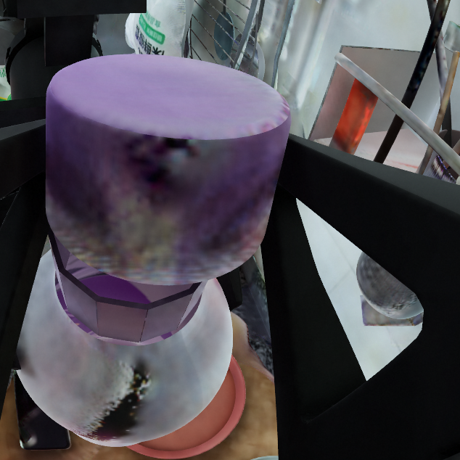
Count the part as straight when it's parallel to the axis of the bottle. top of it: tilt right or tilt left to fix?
right
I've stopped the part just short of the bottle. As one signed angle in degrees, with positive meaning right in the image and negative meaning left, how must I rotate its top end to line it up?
2°
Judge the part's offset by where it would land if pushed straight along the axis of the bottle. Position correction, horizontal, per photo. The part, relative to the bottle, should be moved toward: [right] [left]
Left
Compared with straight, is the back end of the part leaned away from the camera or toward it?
Away from the camera
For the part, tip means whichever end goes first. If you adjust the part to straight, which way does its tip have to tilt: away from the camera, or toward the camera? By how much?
Away from the camera, 13 degrees
